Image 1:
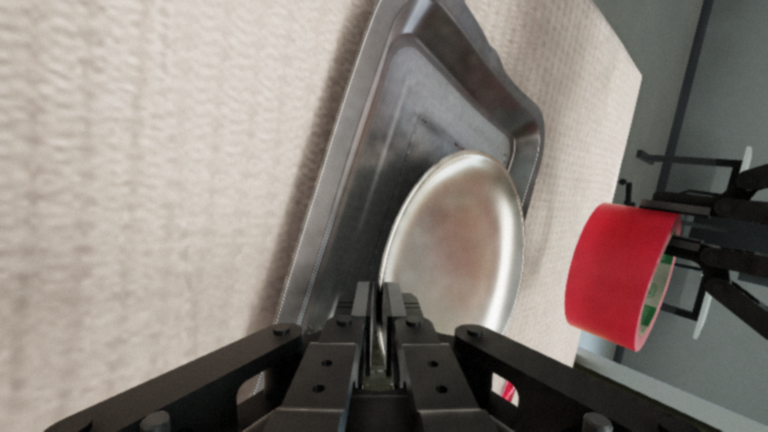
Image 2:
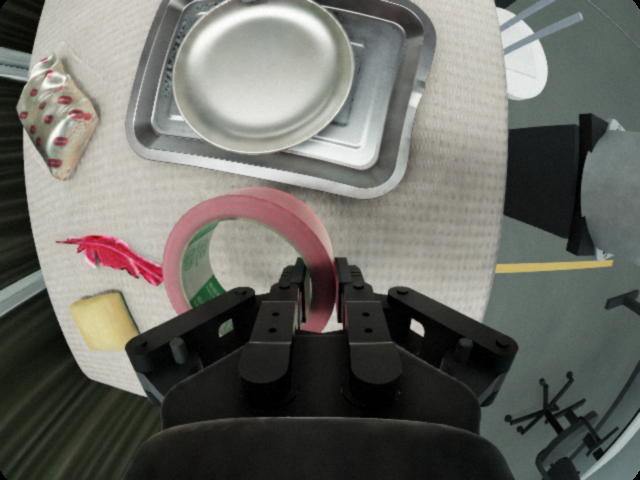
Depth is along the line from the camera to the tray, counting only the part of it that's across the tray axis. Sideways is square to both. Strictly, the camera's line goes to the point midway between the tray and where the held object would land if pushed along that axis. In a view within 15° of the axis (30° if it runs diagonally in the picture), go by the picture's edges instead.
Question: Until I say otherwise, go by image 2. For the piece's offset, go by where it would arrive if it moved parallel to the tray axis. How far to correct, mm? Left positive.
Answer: -6 mm

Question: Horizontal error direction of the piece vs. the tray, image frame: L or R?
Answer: L

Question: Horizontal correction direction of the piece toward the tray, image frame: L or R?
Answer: R

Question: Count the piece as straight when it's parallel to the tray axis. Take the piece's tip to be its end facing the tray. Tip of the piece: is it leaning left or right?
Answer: Left.

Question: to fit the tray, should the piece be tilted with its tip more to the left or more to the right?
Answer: right

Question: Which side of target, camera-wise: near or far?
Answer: Near.

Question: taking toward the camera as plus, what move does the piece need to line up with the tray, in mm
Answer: -5 mm

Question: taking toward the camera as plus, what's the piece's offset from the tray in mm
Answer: +5 mm
